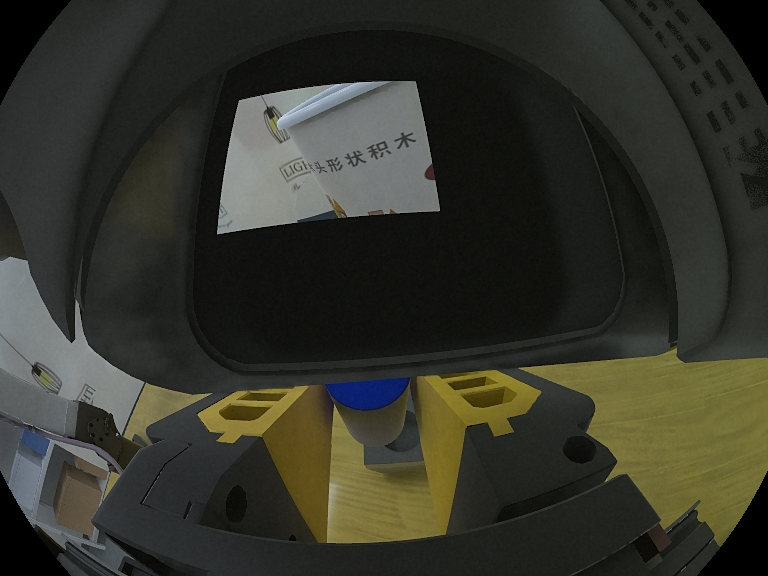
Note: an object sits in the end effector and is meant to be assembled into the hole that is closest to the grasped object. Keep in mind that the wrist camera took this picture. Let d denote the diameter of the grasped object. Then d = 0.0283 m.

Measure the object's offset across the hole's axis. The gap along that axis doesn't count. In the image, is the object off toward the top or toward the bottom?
Bottom
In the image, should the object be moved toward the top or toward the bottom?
Top
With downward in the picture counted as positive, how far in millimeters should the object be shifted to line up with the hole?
-9.8 mm
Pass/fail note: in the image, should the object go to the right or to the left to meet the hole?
To the right
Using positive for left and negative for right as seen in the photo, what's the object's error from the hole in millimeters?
+14.1 mm
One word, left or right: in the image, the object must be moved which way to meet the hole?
right
